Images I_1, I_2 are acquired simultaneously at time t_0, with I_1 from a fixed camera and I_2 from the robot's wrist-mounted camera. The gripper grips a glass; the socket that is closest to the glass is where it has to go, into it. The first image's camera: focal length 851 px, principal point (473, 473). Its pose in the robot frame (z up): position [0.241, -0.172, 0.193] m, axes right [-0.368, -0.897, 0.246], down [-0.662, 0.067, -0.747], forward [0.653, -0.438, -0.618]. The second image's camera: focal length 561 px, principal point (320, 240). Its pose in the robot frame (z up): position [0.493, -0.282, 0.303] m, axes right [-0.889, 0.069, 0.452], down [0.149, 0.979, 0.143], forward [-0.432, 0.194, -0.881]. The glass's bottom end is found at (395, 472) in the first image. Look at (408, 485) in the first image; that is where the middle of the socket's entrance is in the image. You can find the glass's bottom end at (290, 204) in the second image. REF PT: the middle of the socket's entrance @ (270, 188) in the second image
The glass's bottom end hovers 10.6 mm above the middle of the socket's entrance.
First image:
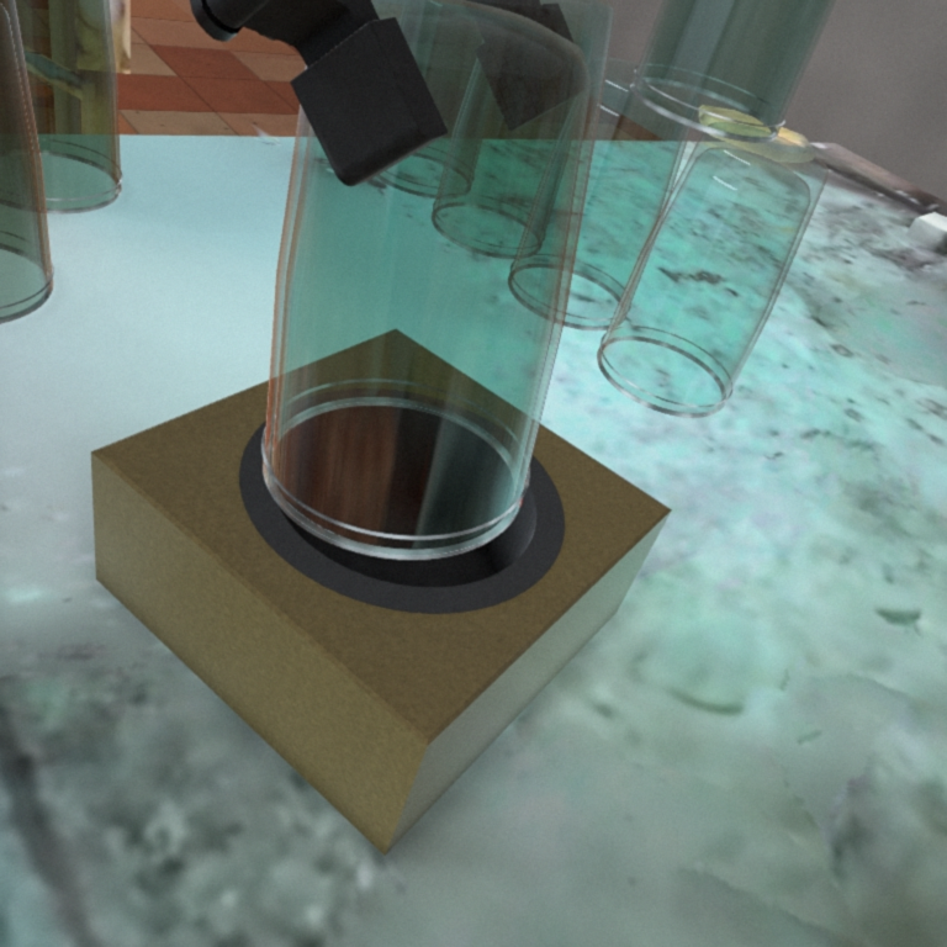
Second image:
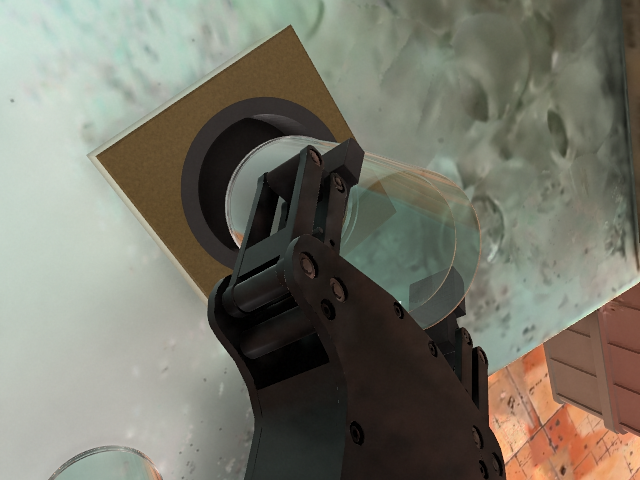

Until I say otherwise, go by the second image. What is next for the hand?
Swing the glass's rear end 3.7° toward the top of the picture and 3.6° to the far side, pivoting on its leading end. Shift the glass 6 mm toward the top of the picture and 8 mm to the near side. Then guide it straight in.
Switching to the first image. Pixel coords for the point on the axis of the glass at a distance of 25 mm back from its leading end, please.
(408, 387)
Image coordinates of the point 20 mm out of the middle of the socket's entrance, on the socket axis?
(424, 427)
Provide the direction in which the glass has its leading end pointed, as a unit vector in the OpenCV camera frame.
[-0.18, 0.79, 0.58]
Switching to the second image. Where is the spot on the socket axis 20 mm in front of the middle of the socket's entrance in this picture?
(286, 191)
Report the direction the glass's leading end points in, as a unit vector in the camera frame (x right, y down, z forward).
[-0.38, -0.20, 0.90]
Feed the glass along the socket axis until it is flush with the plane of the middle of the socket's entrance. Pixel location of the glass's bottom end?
(282, 202)
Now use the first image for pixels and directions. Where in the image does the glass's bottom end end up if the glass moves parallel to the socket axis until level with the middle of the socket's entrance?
(387, 503)
